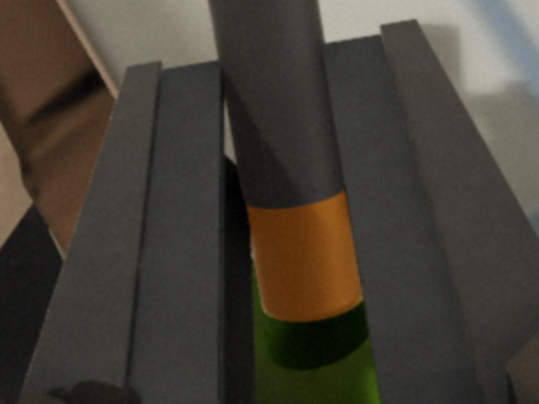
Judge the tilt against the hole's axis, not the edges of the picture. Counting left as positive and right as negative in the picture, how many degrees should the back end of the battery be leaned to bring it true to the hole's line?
14°

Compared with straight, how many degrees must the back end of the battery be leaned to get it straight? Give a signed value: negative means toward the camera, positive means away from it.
-13°
